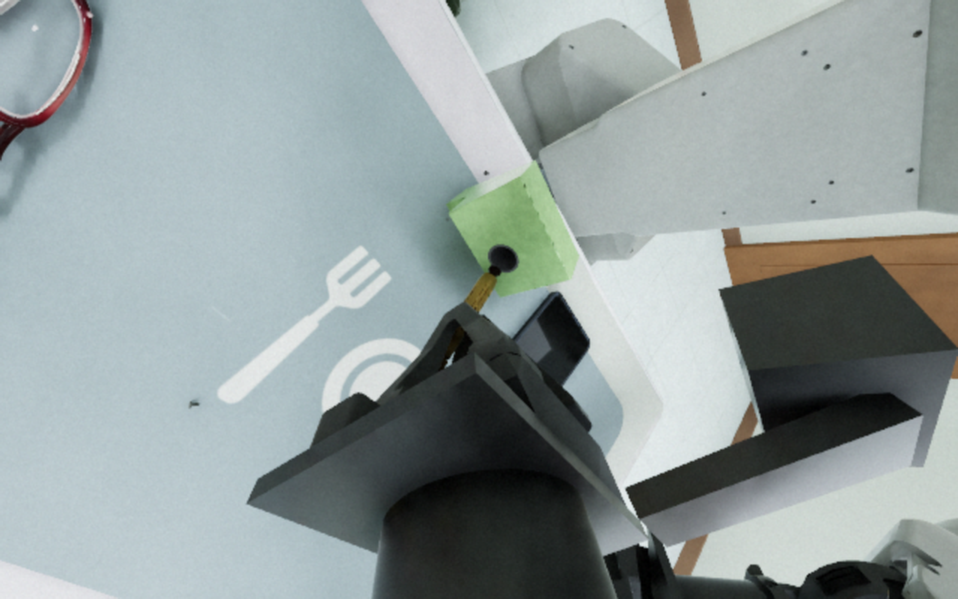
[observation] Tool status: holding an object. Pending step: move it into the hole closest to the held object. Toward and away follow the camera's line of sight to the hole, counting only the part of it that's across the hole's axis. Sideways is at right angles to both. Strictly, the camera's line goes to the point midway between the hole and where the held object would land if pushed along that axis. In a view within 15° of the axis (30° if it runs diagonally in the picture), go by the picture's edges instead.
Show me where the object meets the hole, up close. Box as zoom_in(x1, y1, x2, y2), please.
zoom_in(390, 170, 540, 320)
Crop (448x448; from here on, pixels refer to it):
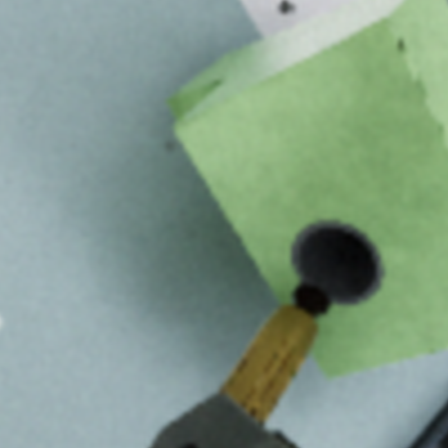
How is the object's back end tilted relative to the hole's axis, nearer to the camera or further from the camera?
Further
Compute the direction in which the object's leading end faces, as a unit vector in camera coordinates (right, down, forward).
[0.49, -0.75, 0.45]
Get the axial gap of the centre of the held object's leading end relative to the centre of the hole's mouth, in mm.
1 mm
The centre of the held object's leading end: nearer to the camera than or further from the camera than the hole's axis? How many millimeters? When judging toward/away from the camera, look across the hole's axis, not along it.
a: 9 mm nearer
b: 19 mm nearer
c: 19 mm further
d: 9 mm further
d
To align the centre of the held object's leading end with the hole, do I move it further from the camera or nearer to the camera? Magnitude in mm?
Nearer, 9 mm
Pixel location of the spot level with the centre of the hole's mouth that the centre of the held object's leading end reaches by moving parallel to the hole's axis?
[315, 293]
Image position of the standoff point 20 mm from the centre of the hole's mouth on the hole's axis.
[299, 320]
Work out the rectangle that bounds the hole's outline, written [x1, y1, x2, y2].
[298, 227, 376, 299]
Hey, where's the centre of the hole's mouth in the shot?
[336, 264]
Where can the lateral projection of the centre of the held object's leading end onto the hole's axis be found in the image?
[334, 267]
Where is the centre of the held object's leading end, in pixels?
[313, 296]
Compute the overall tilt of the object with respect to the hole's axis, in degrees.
18 deg
